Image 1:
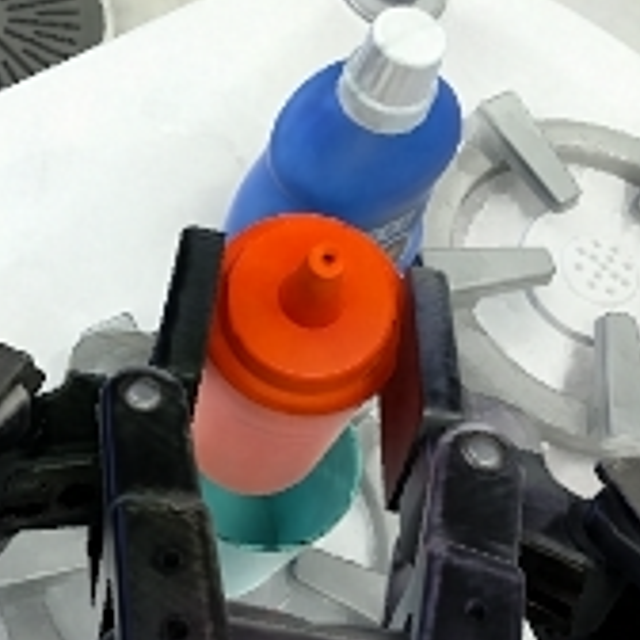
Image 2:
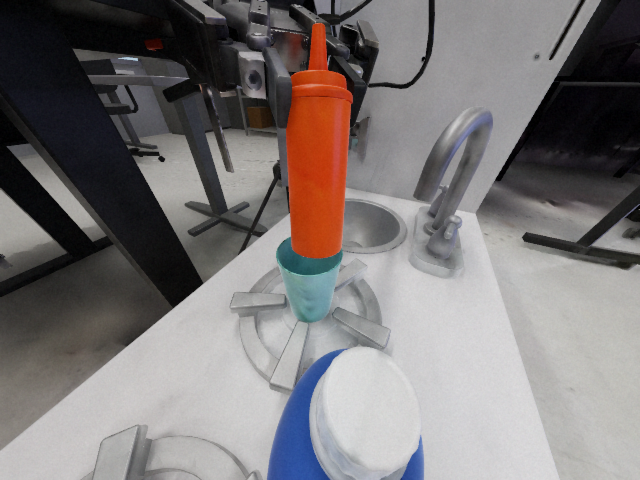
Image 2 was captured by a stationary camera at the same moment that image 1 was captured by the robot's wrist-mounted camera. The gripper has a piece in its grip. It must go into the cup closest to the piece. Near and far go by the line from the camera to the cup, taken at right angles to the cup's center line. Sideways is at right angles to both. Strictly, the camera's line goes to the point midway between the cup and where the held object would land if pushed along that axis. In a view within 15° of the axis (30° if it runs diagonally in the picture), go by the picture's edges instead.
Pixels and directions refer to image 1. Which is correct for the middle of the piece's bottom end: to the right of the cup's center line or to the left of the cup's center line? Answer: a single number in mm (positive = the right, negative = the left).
-5.1
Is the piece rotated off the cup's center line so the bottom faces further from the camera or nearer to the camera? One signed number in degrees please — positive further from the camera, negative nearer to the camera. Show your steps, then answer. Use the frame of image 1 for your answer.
Bottom at (253, 421)
50 mm back along its center line: (279, 367)
If it were straight, that would be at (300, 325)
The difference has a component of 44.4 px nearer to the camera
At about 4.45 px/mm, that's 44.4 / 4.45 = 10.0 mm
Its upper end leans asin(10.0 / 50) = 12° that way, so its bottom points further from the camera
Final answer: 12
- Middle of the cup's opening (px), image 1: (262, 452)
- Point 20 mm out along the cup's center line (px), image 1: (279, 420)
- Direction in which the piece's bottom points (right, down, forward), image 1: [-0.05, 0.30, 0.95]
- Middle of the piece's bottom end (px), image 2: (316, 246)
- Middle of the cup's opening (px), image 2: (309, 251)
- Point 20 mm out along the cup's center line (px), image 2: (309, 228)
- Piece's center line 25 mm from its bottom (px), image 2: (317, 211)
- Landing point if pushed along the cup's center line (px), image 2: (316, 253)
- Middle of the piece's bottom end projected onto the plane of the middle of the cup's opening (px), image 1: (248, 433)
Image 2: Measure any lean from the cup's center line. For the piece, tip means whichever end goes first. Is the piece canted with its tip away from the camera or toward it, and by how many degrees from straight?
Tip toward the camera, 12°
